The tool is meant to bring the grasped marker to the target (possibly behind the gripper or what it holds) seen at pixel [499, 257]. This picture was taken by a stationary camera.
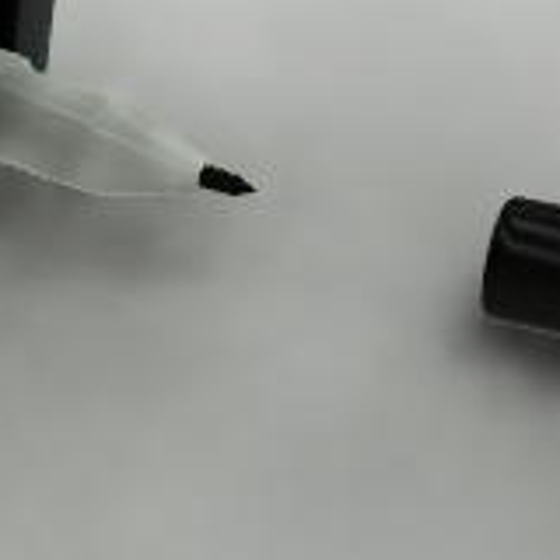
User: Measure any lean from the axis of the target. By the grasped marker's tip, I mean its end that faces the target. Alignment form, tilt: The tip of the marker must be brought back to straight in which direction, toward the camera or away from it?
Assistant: The tip must be brought back 7° toward the camera.
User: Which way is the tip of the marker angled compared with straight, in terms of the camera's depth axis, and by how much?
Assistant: Away from the camera, 7°
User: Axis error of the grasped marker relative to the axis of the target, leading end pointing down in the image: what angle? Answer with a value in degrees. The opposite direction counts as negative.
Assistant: 2
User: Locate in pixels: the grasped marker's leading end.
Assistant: (257, 192)
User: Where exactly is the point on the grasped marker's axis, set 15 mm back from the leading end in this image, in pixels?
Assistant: (102, 144)
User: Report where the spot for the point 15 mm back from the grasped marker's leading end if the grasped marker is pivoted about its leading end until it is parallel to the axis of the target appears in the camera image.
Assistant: (110, 153)
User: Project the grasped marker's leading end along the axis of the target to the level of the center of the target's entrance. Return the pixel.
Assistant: (492, 246)
